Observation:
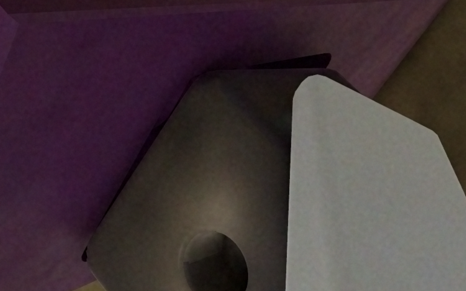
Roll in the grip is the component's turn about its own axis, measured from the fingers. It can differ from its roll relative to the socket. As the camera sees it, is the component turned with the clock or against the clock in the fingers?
with
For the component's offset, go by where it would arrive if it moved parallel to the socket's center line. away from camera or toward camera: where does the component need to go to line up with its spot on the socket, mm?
away from camera, 4.4 mm
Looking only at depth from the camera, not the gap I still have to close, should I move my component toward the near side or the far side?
Toward the far side.
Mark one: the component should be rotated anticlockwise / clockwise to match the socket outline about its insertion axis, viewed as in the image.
anticlockwise
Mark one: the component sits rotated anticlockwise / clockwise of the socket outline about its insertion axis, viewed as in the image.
clockwise
